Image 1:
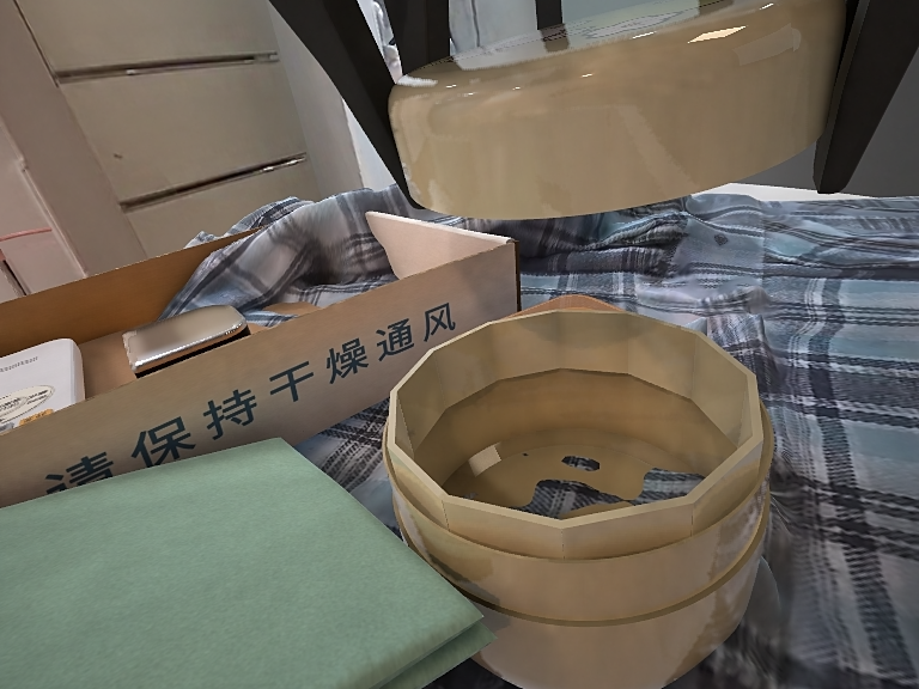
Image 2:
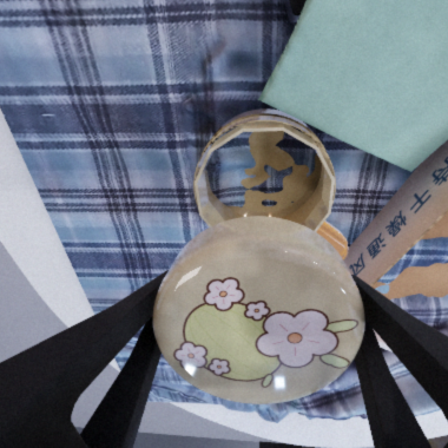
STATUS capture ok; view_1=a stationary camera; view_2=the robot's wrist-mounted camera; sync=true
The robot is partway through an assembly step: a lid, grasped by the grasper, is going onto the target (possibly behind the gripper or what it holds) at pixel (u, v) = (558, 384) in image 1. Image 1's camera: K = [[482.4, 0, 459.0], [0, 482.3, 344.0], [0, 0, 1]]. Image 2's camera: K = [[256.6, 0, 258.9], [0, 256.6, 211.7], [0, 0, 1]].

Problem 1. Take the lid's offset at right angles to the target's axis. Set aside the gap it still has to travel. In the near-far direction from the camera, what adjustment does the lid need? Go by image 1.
Move it nearer the camera.

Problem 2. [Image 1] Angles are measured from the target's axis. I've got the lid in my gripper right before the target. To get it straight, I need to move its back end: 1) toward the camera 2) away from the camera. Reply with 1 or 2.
2

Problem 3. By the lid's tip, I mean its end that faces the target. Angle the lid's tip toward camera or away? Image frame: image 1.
toward

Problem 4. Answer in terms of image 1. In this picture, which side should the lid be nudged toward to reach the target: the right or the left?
It should be nudged toward the left.

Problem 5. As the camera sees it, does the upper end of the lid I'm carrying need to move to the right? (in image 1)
Yes
